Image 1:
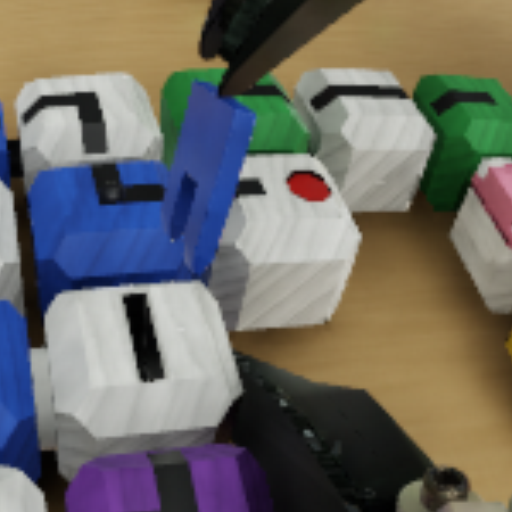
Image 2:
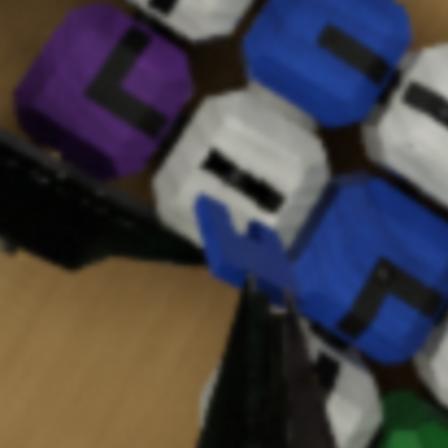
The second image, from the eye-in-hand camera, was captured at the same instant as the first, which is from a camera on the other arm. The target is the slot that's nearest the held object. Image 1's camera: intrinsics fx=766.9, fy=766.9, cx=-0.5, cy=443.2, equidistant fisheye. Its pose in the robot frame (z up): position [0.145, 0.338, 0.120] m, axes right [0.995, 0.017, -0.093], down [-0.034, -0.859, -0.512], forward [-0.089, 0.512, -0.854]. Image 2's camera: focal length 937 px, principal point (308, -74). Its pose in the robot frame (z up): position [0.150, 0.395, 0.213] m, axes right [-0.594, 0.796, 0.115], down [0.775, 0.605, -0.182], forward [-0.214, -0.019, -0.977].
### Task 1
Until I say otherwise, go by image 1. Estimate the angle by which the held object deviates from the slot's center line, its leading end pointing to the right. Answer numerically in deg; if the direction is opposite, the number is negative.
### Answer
-9.1
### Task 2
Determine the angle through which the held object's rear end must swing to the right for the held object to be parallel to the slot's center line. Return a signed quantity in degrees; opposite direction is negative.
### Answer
-9.1
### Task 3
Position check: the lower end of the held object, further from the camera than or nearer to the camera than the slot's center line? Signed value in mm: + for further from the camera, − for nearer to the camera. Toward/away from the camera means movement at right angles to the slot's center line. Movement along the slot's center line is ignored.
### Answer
1.0
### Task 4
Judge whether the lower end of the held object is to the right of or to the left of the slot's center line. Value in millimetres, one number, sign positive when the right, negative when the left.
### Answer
4.1
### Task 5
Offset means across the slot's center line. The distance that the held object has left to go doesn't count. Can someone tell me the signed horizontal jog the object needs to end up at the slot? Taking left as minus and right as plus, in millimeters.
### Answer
-4.1 mm
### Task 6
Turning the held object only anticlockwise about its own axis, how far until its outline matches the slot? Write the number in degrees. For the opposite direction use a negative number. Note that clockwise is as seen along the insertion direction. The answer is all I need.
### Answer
-0.9
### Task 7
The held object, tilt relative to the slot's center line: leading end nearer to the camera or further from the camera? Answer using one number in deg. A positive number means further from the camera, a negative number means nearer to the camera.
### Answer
-23.4
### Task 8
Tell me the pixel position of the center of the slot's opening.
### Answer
(143, 333)
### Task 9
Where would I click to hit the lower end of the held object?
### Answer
(180, 252)
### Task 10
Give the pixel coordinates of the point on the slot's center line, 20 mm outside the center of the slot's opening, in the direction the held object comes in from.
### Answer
(151, 237)
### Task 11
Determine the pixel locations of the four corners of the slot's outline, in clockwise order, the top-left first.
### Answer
(121, 293), (146, 291), (166, 376), (139, 379)
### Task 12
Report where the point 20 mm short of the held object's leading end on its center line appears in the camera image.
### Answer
(219, 112)
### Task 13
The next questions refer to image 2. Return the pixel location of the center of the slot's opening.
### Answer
(243, 181)
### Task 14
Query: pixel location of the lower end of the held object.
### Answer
(233, 211)
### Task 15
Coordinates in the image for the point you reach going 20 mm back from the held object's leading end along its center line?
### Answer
(256, 280)
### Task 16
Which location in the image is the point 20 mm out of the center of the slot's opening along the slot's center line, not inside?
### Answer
(248, 191)
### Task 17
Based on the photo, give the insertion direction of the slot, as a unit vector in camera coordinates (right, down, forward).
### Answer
[-0.11, 0.18, 0.98]
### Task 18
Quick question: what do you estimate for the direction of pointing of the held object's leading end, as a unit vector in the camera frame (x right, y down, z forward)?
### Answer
[-0.25, -0.23, 0.94]
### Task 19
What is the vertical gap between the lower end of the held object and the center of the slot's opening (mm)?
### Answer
17.0 mm
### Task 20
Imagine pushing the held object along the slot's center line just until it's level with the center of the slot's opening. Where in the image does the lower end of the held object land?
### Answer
(230, 201)
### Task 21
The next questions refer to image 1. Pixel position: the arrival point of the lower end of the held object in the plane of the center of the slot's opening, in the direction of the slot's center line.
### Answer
(170, 331)
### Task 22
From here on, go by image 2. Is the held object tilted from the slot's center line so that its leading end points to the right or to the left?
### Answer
Left
